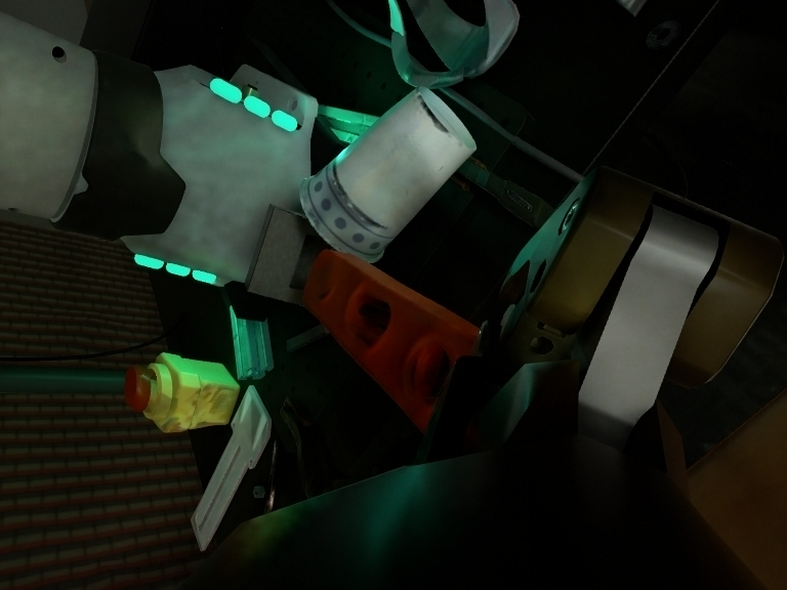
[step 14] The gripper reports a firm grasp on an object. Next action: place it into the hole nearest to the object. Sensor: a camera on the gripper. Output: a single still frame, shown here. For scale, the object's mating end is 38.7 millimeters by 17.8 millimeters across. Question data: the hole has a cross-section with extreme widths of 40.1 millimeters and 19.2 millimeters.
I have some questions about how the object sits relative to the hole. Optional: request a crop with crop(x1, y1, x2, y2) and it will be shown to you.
crop(260, 230, 470, 440)
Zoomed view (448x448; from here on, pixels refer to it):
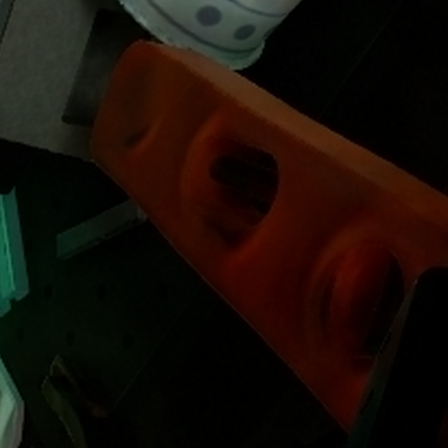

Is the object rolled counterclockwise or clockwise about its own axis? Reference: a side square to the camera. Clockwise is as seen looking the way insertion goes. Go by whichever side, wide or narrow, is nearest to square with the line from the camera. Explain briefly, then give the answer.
Across its leading end, its midline runs from (116, 138) to (149, 53)
Square to the camera, that would run from (103, 132) to (161, 60)
So it's rolled about 20° counterclockwise
So: counterclockwise

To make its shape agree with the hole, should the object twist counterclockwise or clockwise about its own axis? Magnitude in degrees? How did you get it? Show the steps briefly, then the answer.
Across its leading end, its midline runs from (116, 138) to (149, 53)
Matched to the hole, that would run from (117, 138) to (147, 53)
So it's rolled about 2° clockwise
So: 2° counterclockwise

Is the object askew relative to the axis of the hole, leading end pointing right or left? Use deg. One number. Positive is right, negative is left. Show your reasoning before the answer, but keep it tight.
Leading end at (132, 96)
50 mm back along its center line: (209, 157)
If it were straight, that would be at (174, 140)
The difference has a component of 35.5 px right
At about 4.01 px/mm, that's 35.5 / 4.01 = 8.9 mm
Its back end leans asin(8.9 / 50) = 10° that way, so its leading end points left
So: -10

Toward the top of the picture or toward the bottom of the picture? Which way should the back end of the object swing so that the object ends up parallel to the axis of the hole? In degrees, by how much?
6° up
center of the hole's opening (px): (109, 71)
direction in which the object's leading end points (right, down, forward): [-0.49, -0.33, 0.80]
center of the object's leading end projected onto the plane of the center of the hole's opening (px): (108, 70)
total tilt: 12°
